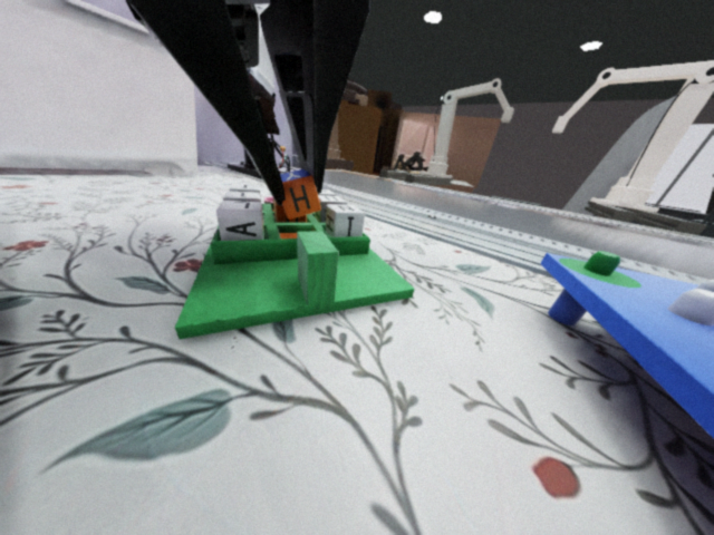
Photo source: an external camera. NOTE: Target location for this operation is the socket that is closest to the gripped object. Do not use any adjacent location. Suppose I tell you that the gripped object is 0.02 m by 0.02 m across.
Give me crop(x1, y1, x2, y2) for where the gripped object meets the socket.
crop(240, 130, 360, 250)
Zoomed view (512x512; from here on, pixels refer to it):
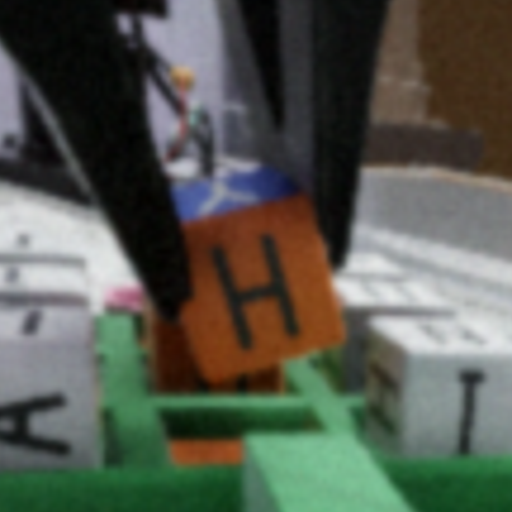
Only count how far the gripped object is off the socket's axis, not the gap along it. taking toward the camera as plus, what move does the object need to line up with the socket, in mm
+3.5 mm
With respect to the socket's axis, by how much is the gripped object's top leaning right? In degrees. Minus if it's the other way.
-16
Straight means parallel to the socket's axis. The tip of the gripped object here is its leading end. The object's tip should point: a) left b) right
a
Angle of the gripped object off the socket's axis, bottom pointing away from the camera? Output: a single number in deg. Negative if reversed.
8
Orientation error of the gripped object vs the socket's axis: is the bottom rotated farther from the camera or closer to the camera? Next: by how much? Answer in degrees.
farther, 8°
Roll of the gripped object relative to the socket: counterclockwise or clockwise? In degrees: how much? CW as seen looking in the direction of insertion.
clockwise, 2°
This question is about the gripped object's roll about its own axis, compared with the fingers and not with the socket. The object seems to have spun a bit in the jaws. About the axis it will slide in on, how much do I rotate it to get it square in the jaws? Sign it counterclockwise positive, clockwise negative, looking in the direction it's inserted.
8°
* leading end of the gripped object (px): [266, 339]
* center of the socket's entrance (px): [247, 432]
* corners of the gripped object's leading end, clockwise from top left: [190, 333], [319, 299], [349, 346], [205, 386]
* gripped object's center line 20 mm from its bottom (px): [222, 193]
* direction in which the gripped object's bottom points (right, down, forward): [0.13, 0.76, 0.63]
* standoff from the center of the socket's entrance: 12.7 mm
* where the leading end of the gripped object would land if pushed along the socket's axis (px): [266, 425]
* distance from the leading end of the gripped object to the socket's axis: 4.5 mm
